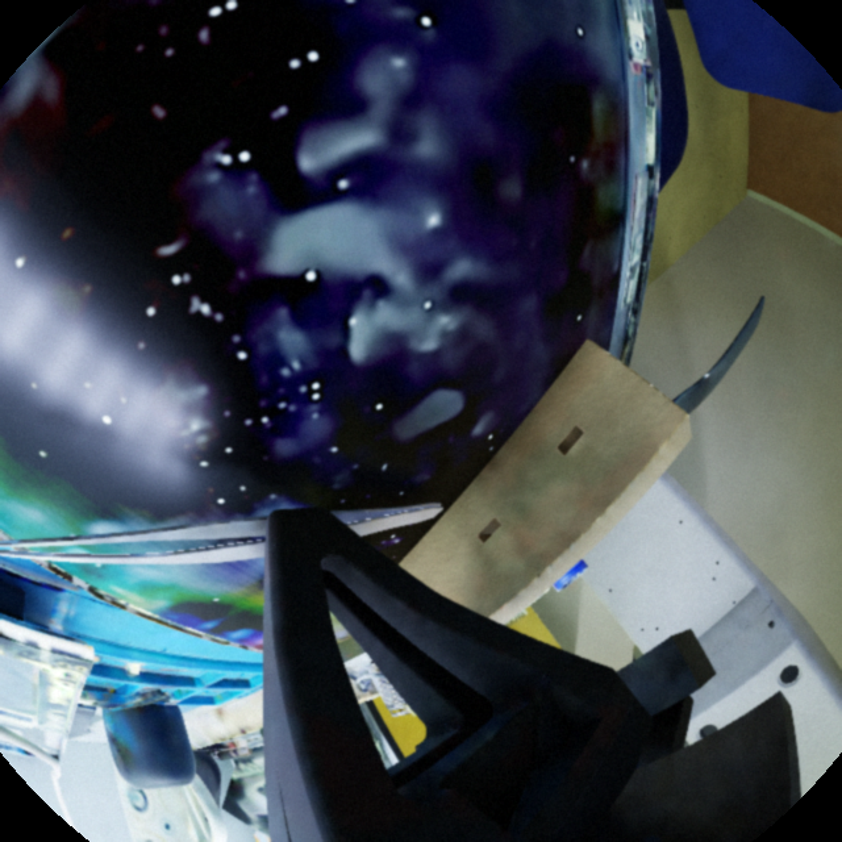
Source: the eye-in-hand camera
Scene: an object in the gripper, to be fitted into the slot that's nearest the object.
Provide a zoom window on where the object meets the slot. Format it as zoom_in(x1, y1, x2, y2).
zoom_in(330, 400, 520, 590)
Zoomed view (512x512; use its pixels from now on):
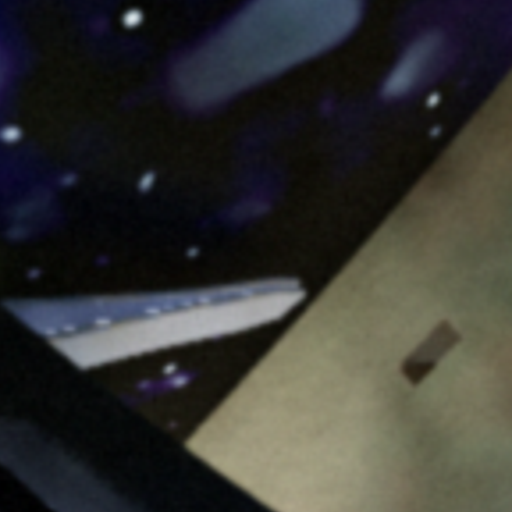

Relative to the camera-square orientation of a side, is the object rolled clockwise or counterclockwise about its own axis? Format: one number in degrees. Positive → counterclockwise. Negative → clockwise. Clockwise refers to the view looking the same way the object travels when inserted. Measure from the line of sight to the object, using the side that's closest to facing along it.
+25.3

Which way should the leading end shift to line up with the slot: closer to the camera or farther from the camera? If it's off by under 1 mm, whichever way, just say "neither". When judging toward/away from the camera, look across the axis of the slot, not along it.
Closer

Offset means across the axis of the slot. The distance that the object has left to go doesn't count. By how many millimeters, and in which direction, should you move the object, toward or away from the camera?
9.8 mm toward the camera
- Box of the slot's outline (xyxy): [397, 316, 462, 388]

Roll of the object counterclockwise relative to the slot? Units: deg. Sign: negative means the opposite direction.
-8.5
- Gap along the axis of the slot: 16.4 mm
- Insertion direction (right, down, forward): [0.68, 0.21, 0.71]
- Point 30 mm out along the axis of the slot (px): (274, 357)
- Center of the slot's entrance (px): (429, 352)
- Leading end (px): (288, 298)

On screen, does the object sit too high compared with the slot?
Yes
